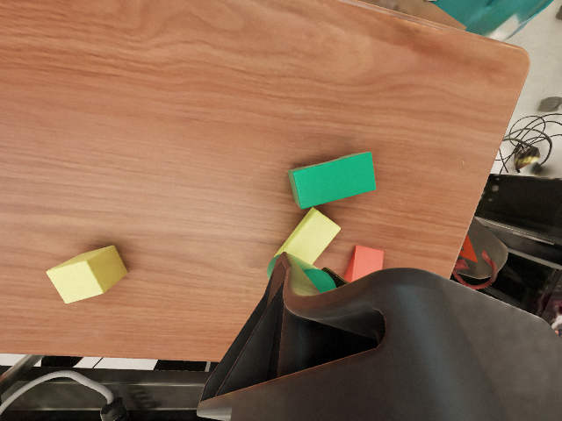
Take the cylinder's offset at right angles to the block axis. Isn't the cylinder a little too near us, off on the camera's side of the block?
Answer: No

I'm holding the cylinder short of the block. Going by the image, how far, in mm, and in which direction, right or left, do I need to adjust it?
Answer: 25 mm, right

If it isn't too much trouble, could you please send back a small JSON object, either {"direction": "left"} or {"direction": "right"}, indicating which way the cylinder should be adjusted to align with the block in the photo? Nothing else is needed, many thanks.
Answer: {"direction": "right"}

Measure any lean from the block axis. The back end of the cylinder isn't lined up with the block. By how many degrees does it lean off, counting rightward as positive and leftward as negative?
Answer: +13°

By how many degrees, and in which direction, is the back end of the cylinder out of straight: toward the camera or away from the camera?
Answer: 12°, toward the camera
